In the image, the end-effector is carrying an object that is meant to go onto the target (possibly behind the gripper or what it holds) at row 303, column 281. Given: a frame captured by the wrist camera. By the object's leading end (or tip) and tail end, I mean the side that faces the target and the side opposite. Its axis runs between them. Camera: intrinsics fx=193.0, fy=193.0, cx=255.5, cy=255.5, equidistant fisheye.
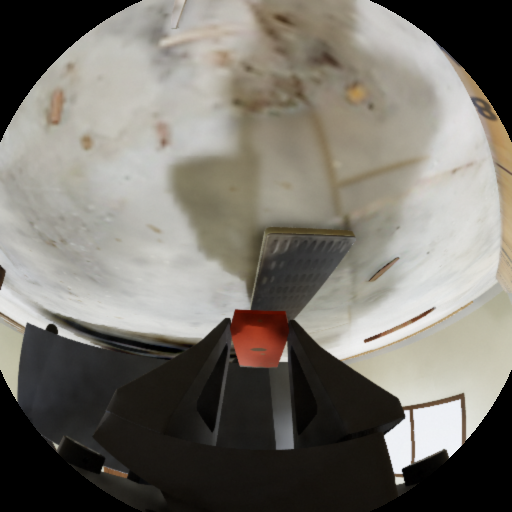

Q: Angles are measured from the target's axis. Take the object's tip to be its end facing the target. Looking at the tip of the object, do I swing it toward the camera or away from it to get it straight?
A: Toward
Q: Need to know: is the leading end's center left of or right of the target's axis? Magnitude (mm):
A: Left, 20.8 mm
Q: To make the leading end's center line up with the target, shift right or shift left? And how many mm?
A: Right, 20.8 mm
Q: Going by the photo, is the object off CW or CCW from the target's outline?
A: It's off 6° CCW.
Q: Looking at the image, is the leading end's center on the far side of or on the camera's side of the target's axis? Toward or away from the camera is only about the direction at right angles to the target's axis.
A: Camera's side
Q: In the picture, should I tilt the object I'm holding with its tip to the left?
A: Yes
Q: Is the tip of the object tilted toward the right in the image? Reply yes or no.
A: yes
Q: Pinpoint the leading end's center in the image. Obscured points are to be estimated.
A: [259, 348]
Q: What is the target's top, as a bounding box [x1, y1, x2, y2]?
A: [246, 233, 358, 329]
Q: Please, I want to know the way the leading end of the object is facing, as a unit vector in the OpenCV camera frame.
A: [0.05, -0.67, 0.74]
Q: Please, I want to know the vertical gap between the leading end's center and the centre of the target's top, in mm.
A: 37.2 mm
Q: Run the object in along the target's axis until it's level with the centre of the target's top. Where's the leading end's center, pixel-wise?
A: [255, 300]
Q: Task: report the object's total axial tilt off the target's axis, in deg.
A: 14°
